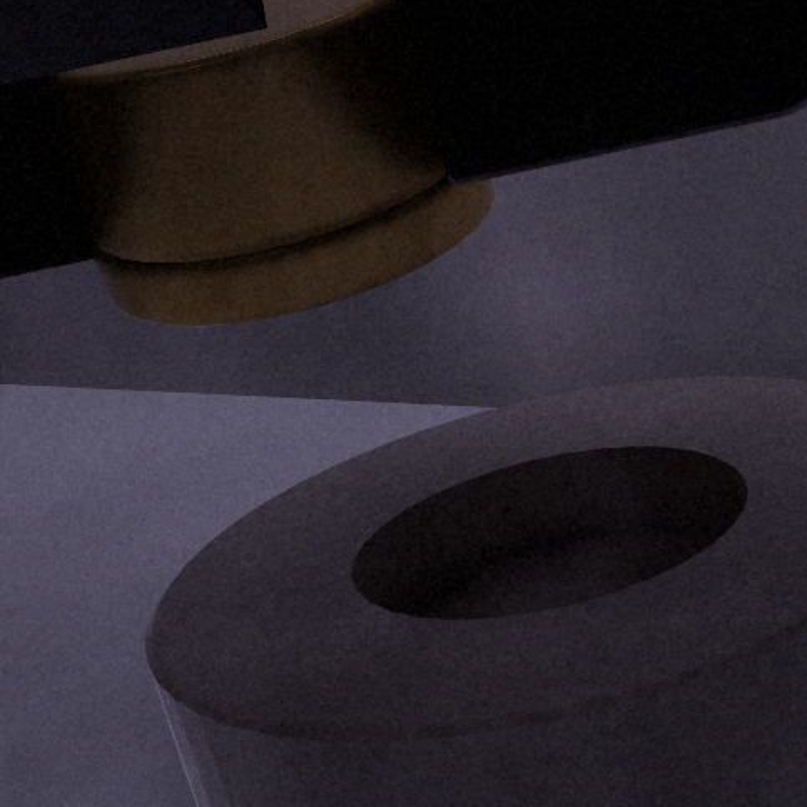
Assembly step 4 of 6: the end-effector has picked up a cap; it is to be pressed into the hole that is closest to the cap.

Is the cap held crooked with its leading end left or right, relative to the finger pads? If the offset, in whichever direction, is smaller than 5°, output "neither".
neither
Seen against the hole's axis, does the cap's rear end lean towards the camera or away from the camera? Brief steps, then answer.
If it were straight, the cap would be seen about 77° from end-on
It's seen about 71° from end-on
Its rear end leans 77 - 71 = 6° towards the camera, so its leading end points away from the camera
=> Towards
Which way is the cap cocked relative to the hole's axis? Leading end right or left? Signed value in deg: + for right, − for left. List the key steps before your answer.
Leading end at [306, 242]
20 mm back along its center line: [238, 44]
If it were straight, that would be at [248, 37]
The difference has a component of 10.0 px left
At about 11.07 px/mm, that's 10.0 / 11.07 = 0.9 mm
Its rear end leans asin(0.9 / 20) = 3° that way, so its leading end points right
=> 3
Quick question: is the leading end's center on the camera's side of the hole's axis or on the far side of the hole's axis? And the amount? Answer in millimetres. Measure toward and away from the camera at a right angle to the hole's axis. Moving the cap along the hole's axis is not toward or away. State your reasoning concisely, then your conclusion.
Leading end at [306, 242], hole at [550, 526]
Gap along the axis ≈ 30.4 mm
Pushed straight in, it lands at [386, 526]
Its miss has a component of 41.2 px away from the camera
Scale that way ≈ 3.65 px/mm
Offset = 41.2 / 3.65 = 11.3 mm
=> Far side, 11.3 mm
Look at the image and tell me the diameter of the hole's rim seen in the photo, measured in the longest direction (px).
404 px
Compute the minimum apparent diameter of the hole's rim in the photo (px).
149 px
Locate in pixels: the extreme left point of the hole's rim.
[350, 578]
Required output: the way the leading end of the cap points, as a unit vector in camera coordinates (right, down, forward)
[0.19, 0.85, 0.49]
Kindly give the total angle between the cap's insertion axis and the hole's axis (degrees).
6°
